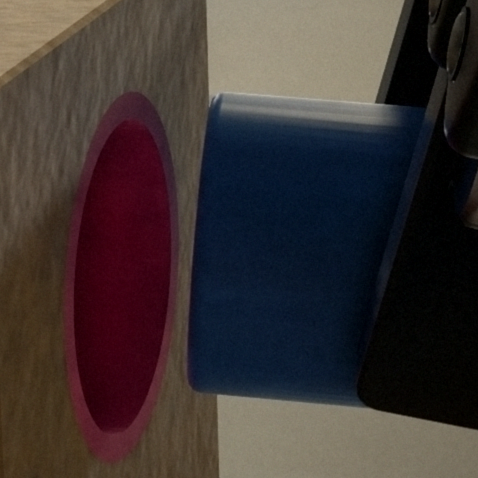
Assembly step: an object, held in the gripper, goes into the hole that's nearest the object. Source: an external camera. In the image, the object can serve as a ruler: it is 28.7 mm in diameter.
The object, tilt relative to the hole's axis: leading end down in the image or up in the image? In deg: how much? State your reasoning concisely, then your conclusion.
Leading end at (199, 241)
10 mm back along its center line: (304, 250)
If it were straight, that would be at (301, 247)
The difference has a component of 2.1 px down in the image
At about 10.57 px/mm, that's 2.1 / 10.57 = 0.2 mm
Its rear end leans asin(0.2 / 10) = 1° that way, so its leading end points up in the image
=> 1 deg up
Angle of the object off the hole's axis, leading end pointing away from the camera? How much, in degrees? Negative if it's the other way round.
-14
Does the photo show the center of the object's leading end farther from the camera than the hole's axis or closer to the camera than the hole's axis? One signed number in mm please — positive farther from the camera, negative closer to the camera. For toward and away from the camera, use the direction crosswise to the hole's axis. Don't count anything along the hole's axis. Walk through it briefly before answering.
Leading end at (199, 241), hole at (124, 277)
Gap along the axis ≈ 5.9 mm
Pushed straight in, it lands at (140, 237)
Its miss has a component of 13.0 px farther from the camera
Scale that way ≈ 3.13 px/mm
Offset = 13.0 / 3.13 = 4.2 mm
=> 4.2
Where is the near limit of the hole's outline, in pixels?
(74, 274)
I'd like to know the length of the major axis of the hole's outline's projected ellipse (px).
316
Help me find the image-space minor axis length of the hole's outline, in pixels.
95
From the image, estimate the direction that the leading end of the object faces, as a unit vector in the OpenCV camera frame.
[-0.99, -0.08, 0.15]
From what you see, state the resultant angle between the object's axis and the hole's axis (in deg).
14
